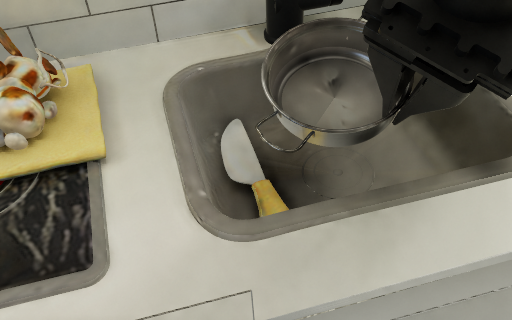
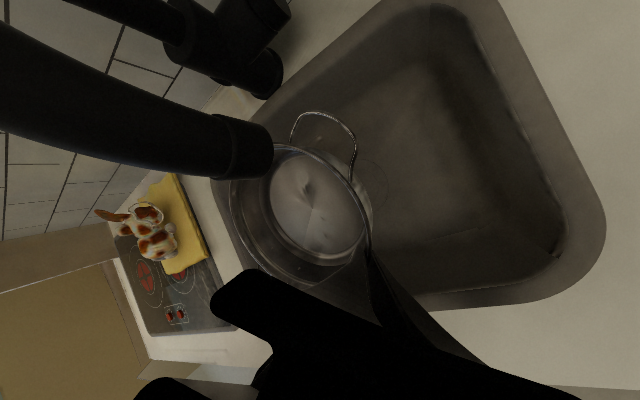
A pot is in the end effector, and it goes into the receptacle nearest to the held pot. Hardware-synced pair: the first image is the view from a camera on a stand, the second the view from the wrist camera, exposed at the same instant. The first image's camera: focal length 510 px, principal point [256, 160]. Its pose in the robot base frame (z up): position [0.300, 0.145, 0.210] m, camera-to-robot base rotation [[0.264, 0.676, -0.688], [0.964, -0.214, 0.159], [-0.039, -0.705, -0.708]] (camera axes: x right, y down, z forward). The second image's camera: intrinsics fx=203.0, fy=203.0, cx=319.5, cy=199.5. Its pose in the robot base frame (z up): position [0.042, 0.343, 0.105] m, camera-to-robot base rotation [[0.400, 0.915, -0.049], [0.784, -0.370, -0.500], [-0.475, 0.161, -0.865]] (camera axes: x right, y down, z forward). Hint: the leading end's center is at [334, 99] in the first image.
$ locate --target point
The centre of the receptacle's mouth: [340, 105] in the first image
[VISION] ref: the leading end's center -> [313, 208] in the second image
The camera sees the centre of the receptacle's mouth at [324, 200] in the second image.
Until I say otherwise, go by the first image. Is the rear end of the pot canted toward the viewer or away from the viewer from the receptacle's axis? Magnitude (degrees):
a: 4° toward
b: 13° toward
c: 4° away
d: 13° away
b
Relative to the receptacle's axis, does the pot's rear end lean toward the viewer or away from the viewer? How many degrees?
Toward, 13°
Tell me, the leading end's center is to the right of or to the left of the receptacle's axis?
Left
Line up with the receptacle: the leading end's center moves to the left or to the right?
Right
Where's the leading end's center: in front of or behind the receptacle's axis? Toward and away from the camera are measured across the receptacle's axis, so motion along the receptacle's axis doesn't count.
In front
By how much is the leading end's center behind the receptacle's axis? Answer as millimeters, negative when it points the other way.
-5
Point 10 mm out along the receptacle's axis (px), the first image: [341, 94]
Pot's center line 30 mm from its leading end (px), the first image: [336, 69]
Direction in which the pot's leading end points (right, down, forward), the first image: [0.08, 0.53, 0.84]
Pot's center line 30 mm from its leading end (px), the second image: [288, 228]
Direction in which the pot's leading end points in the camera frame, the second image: [0.46, -0.37, 0.80]
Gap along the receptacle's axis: 9 mm
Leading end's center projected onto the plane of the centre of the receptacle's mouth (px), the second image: [319, 205]
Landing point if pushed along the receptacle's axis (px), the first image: [333, 108]
